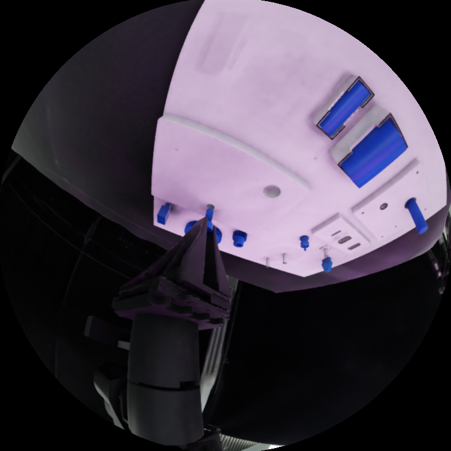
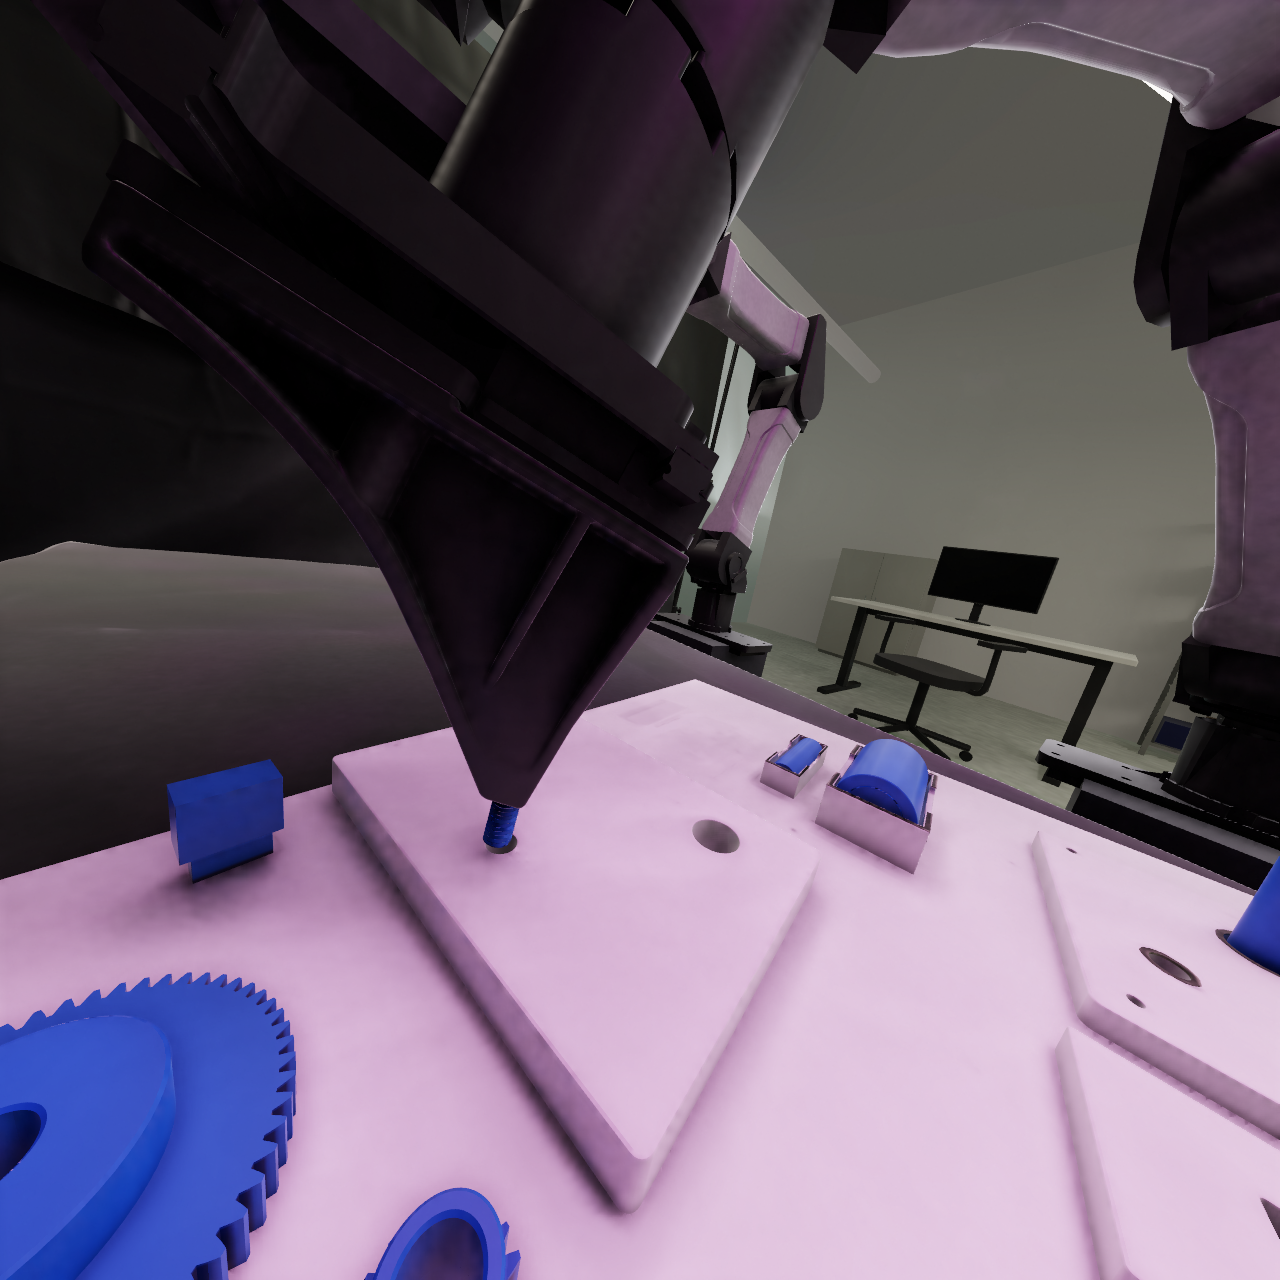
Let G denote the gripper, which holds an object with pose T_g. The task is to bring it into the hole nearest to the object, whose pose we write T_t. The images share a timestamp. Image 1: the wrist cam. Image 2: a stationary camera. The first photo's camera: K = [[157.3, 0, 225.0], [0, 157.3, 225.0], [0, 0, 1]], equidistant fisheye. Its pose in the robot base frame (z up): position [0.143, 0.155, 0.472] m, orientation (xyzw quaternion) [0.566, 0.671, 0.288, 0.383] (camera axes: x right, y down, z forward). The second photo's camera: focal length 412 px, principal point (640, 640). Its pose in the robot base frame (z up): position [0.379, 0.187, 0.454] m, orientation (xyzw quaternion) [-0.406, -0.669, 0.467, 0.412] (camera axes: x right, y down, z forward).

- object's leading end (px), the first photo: (210, 210)
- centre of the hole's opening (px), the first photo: (210, 206)
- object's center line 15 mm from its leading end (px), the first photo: (208, 220)
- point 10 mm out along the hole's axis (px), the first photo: (208, 213)
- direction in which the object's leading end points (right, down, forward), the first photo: [0.08, -0.79, 0.61]
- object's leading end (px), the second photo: (496, 839)
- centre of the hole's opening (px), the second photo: (501, 842)
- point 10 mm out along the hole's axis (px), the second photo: (504, 814)
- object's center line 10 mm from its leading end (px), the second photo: (504, 810)
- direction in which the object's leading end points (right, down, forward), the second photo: [-0.30, 0.94, 0.18]
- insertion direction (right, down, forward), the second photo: [-0.17, 0.96, 0.23]
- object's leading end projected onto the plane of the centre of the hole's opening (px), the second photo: (495, 848)
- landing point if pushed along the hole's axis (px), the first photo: (210, 208)
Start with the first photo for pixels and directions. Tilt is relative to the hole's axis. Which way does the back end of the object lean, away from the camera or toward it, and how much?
Toward the camera, 6 degrees.
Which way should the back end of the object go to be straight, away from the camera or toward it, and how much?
Away from the camera, 6 degrees.
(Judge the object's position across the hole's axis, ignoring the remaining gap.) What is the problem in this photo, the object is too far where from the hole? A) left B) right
B
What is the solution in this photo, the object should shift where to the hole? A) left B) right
A
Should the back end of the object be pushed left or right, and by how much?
Left, 5°
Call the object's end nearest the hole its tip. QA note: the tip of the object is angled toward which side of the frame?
Left
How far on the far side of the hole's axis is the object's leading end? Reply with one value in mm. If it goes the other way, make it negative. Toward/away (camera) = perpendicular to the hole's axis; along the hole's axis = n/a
3.0
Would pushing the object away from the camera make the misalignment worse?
Yes
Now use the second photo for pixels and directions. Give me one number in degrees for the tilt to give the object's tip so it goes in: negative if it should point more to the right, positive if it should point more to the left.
-8°
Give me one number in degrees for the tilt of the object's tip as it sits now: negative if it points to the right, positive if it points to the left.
+8°
